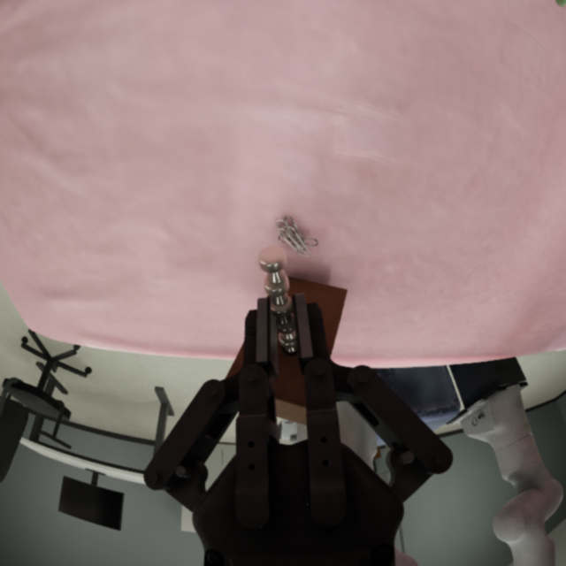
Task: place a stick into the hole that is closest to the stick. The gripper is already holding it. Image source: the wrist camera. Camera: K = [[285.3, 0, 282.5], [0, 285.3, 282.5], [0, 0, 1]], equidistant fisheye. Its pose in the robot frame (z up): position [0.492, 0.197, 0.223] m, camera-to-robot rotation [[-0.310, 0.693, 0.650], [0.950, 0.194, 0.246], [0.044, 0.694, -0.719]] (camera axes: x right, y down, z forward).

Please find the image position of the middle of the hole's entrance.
[292, 346]
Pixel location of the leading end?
[291, 347]
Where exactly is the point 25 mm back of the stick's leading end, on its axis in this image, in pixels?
[286, 327]
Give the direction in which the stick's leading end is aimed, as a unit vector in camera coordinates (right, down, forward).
[0.14, 0.64, 0.75]
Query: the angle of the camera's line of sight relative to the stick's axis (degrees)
28
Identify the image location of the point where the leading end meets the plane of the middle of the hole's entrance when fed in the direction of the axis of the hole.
[291, 352]
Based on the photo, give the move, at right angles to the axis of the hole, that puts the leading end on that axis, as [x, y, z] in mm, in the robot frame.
[-0.3, 0.8, -4.3]
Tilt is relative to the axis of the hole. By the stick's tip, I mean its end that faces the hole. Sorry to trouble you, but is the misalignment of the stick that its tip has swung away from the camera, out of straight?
Yes
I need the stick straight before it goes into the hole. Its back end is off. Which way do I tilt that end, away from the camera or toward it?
Away from the camera.
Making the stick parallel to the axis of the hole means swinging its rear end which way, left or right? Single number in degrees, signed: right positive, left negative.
7
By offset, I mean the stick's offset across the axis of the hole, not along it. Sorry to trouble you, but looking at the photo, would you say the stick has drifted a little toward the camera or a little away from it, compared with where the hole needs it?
toward
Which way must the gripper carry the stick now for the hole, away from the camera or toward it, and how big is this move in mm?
Away from the camera, 4.4 mm.
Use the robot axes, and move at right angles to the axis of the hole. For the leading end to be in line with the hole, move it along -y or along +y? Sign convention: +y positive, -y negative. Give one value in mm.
0.8
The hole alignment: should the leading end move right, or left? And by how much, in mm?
0.5 mm right
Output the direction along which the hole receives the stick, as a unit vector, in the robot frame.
[0.95, 0.32, 0.00]
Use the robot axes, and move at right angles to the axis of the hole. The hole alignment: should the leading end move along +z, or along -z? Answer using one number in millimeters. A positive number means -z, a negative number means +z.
4.3
